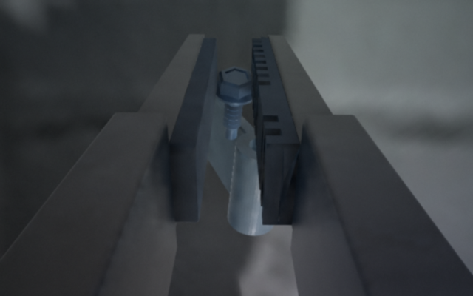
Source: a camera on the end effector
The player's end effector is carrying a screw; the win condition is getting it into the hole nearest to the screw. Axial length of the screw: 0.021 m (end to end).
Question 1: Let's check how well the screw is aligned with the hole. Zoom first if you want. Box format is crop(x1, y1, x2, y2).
crop(140, 30, 290, 180)
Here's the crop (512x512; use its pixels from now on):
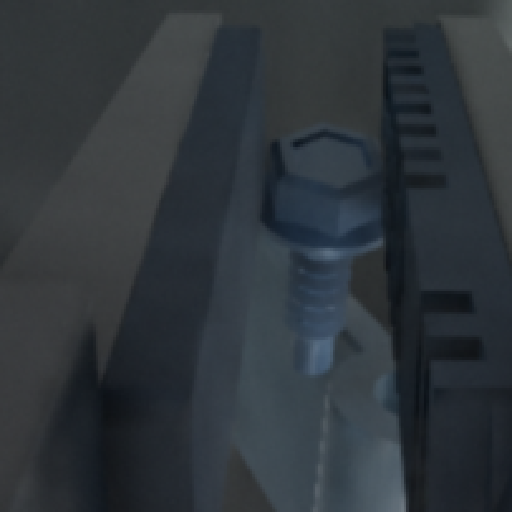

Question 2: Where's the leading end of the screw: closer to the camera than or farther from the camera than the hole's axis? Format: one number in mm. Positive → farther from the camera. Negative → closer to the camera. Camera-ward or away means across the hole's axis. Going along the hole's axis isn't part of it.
-3

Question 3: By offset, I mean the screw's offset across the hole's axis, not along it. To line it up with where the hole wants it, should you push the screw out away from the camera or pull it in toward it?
Push out

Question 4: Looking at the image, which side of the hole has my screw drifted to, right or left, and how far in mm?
Left, 9 mm

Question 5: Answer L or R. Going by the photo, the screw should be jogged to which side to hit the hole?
R

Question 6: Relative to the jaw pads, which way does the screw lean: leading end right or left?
left

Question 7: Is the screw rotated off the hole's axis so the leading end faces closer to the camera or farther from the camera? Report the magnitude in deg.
farther, 11 degrees
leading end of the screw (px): (309, 374)
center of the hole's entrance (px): (420, 394)
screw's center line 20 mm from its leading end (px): (330, 164)
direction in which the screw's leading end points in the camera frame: [-0.08, 0.71, 0.70]
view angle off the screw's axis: 47 degrees
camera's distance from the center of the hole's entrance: 11.2 cm
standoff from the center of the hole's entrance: 2 mm
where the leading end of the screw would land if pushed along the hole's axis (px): (306, 399)
